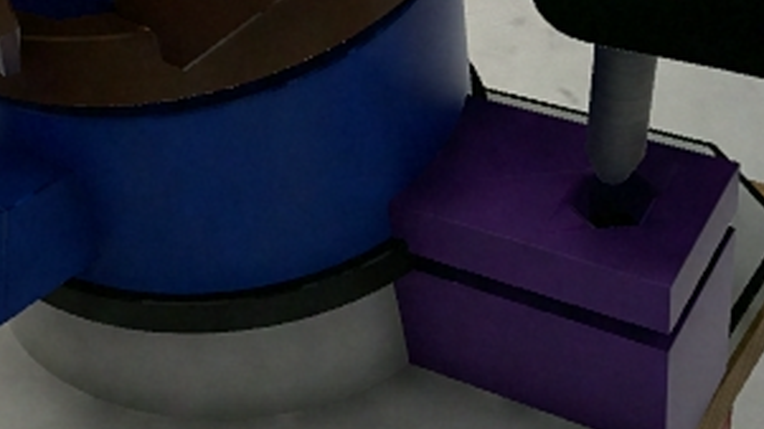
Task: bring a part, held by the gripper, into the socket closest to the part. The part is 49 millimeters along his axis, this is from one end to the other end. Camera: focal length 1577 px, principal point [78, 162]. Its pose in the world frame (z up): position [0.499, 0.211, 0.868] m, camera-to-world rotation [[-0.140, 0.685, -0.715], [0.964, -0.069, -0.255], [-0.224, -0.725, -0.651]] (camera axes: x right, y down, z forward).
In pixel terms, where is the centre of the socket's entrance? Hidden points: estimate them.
[612, 196]
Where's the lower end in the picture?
[612, 175]
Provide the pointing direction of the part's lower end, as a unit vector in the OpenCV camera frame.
[0.15, 0.71, 0.68]
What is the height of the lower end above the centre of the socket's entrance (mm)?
3.3 mm
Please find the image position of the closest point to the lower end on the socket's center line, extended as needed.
[612, 174]
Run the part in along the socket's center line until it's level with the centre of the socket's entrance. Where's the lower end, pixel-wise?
[612, 197]
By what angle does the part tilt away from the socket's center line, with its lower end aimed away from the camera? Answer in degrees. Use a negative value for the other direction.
1
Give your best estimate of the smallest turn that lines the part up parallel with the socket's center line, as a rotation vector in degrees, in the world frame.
[4, -1, 0]
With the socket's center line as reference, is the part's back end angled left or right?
right
